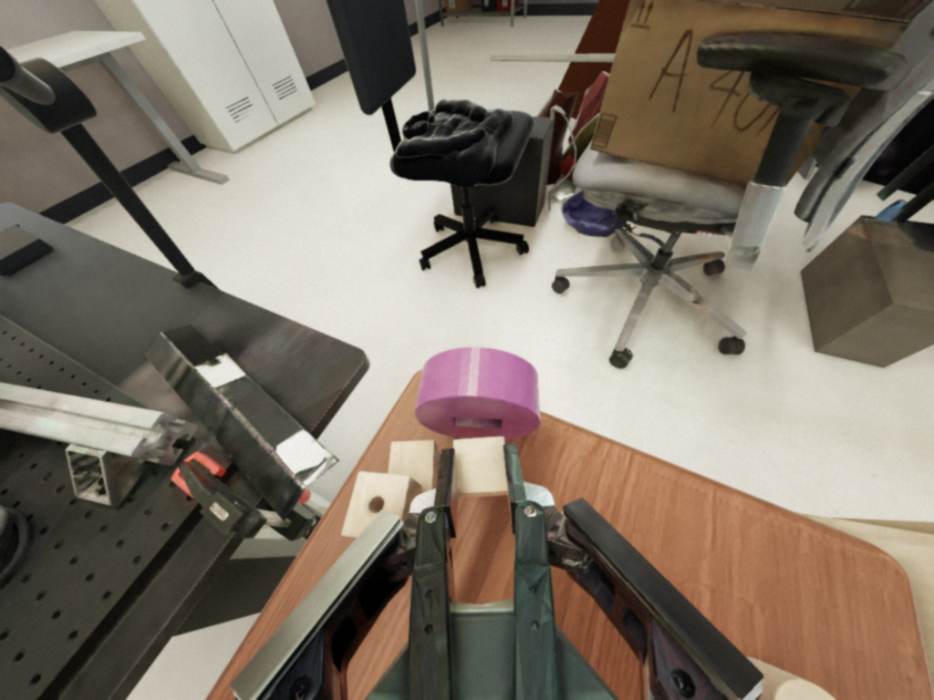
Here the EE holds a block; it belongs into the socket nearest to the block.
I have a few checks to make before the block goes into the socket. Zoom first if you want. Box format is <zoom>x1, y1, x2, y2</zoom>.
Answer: <zoom>420, 390, 540, 510</zoom>
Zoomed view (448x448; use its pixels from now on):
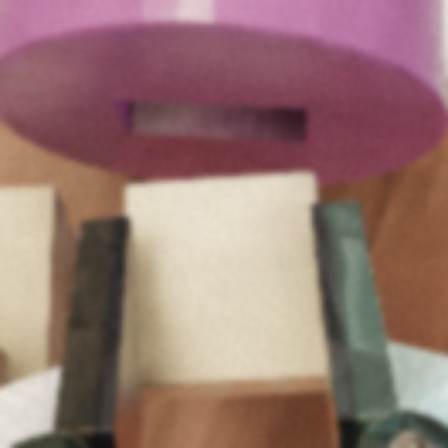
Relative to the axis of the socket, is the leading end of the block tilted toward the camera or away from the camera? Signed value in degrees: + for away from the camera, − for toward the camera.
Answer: 1
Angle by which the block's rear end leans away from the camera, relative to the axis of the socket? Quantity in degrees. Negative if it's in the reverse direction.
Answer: -1
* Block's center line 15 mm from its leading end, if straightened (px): (216,288)
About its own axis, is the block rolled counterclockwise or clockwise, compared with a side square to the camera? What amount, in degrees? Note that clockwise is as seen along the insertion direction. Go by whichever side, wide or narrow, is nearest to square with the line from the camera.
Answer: 3° counterclockwise
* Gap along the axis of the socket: 12 mm
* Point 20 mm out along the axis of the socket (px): (204,244)
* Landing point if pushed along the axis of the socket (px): (226,118)
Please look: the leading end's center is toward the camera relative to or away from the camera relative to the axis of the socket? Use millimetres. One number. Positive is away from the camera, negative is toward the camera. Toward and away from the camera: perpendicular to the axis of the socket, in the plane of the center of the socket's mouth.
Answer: -2
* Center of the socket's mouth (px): (212,121)
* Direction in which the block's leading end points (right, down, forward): [-0.04, -0.83, 0.55]
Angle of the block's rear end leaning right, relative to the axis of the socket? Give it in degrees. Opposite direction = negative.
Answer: 7
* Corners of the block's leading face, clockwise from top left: (123,183), (314,169), (314,197), (135,209)
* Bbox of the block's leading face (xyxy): [123, 169, 314, 209]
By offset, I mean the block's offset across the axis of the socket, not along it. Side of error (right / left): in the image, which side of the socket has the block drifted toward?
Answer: Right
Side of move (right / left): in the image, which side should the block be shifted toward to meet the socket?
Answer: Left
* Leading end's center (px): (221,190)
